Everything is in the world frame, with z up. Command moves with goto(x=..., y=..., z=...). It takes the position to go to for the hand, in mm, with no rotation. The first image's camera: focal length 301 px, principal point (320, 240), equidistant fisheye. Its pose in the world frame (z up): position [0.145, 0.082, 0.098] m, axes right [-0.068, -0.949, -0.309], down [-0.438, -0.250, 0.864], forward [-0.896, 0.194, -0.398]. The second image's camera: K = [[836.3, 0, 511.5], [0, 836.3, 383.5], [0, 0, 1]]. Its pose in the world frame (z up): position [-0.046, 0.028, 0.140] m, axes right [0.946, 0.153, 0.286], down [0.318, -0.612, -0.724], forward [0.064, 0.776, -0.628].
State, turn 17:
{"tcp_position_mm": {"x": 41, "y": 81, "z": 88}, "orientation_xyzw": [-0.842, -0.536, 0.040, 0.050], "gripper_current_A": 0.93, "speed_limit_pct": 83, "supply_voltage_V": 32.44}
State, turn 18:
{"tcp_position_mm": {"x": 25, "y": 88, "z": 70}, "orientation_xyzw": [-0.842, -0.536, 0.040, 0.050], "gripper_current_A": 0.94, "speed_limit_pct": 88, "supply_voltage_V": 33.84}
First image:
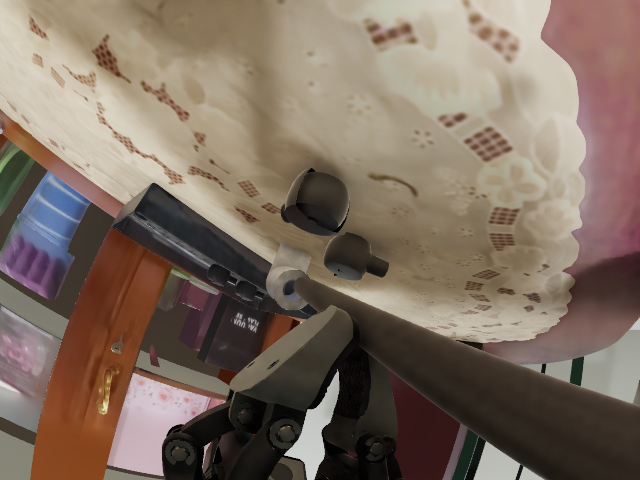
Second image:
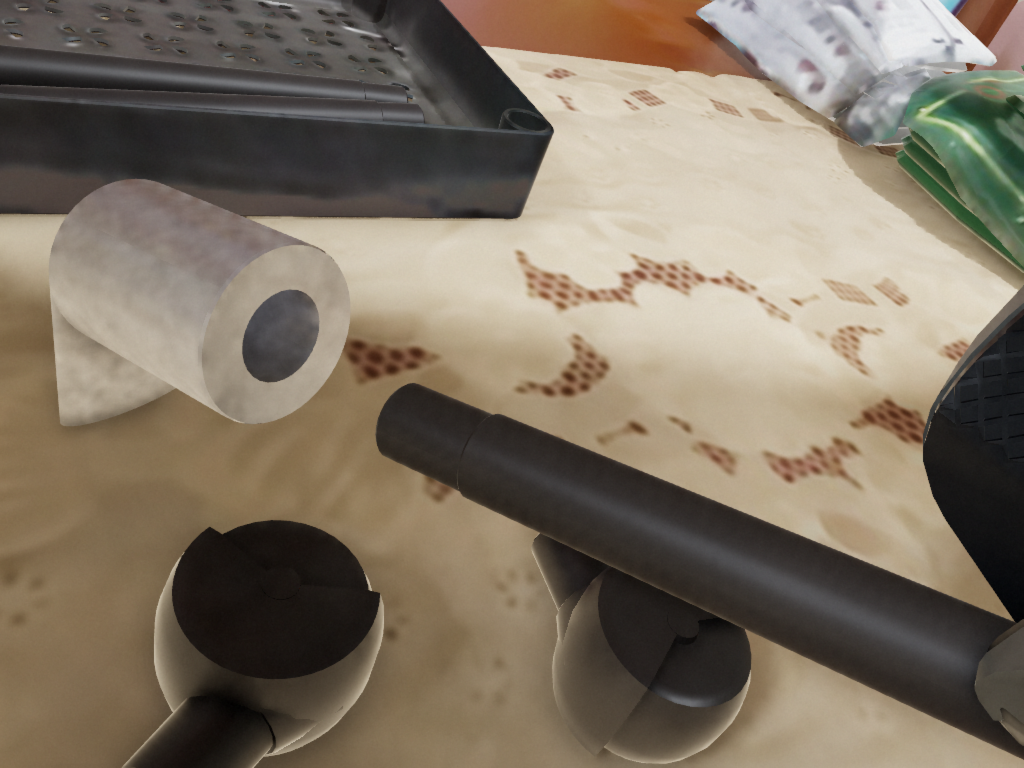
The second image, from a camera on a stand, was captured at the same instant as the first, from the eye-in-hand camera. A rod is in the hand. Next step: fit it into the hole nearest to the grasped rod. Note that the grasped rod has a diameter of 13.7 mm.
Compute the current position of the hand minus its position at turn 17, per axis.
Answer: {"x": -16, "y": 7, "z": -18}

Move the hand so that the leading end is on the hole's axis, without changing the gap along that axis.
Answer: goto(x=23, y=87, z=76)

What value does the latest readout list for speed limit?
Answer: 88%
